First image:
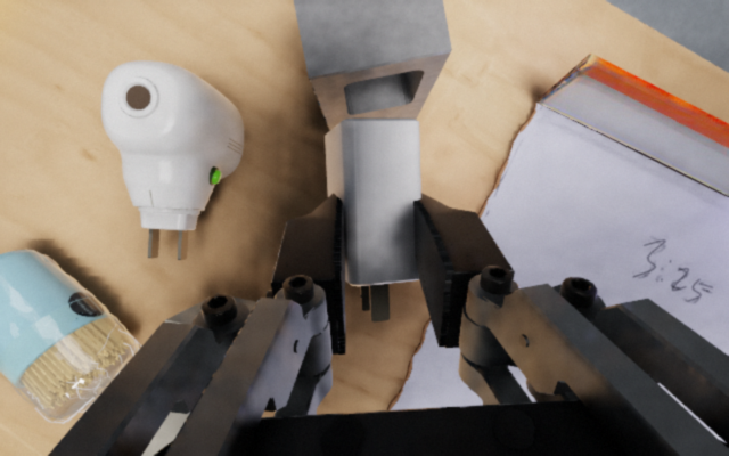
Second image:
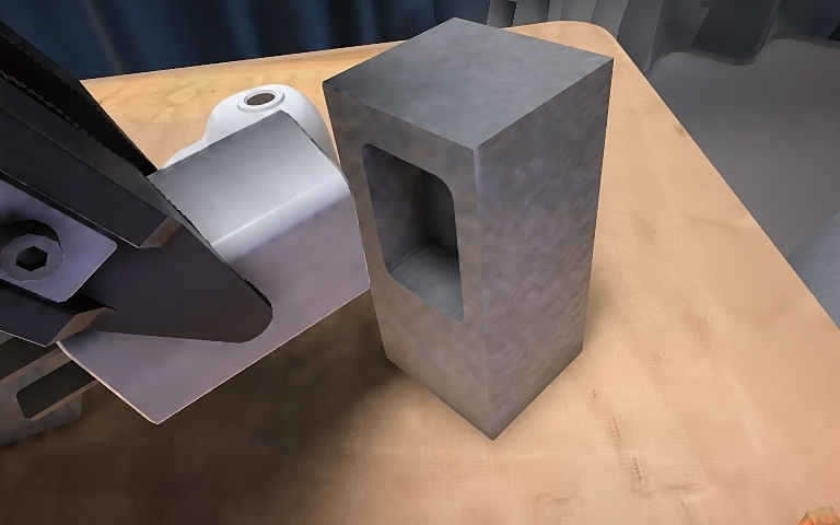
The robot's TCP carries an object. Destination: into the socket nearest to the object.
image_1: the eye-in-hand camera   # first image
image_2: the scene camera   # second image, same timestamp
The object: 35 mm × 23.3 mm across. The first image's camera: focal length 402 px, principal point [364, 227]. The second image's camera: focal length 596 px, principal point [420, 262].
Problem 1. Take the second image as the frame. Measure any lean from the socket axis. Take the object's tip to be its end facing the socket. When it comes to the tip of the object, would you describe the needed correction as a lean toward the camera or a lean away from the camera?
Away

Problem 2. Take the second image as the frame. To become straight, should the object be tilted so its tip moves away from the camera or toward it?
It should be tilted so its tip moves away from the camera.

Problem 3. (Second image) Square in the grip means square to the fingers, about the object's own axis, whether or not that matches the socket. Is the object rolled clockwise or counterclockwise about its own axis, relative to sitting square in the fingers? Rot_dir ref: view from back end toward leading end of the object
clockwise

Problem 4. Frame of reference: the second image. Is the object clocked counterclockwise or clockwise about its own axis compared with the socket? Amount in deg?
clockwise, 14°
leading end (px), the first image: [367, 126]
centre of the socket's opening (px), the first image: [381, 95]
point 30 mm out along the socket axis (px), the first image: [398, 180]
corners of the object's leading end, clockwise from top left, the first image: [322, 133], [342, 116], [423, 116], [385, 133]
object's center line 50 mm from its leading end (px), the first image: [373, 280]
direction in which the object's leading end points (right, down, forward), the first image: [-0.04, -0.99, -0.11]
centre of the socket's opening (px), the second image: [413, 236]
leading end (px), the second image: [331, 203]
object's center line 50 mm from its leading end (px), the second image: [73, 352]
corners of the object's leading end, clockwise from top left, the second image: [280, 99], [354, 178], [375, 292], [316, 221]
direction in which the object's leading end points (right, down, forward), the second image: [0.80, -0.52, 0.31]
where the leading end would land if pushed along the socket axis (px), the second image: [380, 174]
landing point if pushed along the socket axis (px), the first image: [360, 87]
